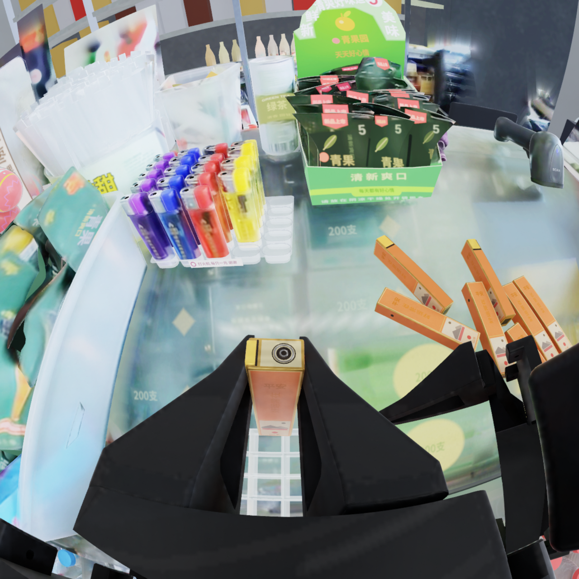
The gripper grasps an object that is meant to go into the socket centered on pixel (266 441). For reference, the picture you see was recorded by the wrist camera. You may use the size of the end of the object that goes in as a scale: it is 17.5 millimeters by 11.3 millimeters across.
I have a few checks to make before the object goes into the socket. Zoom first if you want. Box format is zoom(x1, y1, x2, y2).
zoom(220, 370, 330, 480)
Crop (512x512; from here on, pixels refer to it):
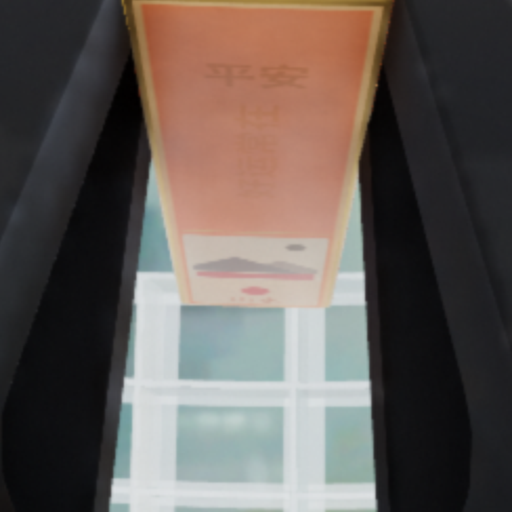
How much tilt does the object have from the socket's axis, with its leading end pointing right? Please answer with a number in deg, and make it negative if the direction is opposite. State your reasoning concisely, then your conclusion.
Leading end at [256, 262]
50 mm back along its center line: [257, 103]
If it were straight, that would be at [181, 157]
The difference has a component of 73.7 px right
At about 11.82 px/mm, that's 73.7 / 11.82 = 6.2 mm
Its back end leans asin(6.2 / 50) = 7° that way, so its leading end points left
Final answer: -7
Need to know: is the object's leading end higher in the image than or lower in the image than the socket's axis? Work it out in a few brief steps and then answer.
Leading end at [256, 262], socket at [215, 331]
Gap along the axis ≈ 11.7 mm
Pushed straight in, it lands at [268, 278]
Its miss has a component of 52.7 px toward the top of the picture
Scale that way ≈ 7.73 px/mm
Offset = 52.7 / 7.73 = 6.8 mm
Final answer: Higher
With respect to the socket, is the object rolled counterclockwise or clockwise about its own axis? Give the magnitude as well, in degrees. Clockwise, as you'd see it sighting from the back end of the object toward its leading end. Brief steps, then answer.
Across its leading end, its midline runs from [181, 259] to [331, 264]
Matched to the socket, that would run from [181, 261] to [331, 262]
So it's rolled about 1° clockwise
Final answer: Clockwise, 1°
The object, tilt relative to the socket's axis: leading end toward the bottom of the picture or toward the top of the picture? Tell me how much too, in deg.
Down, 6°
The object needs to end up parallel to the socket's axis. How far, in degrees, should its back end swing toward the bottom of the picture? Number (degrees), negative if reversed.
+6
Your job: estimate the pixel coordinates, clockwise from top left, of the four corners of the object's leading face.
[183, 215], [331, 219], [331, 309], [179, 305]
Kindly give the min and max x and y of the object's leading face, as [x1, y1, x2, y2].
[179, 215, 331, 309]
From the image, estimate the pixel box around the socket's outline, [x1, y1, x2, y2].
[142, 280, 290, 381]
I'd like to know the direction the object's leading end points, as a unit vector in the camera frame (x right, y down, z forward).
[-0.04, 0.67, 0.74]
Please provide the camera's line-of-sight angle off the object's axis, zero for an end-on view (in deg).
16°
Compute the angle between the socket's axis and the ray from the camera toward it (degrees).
11°
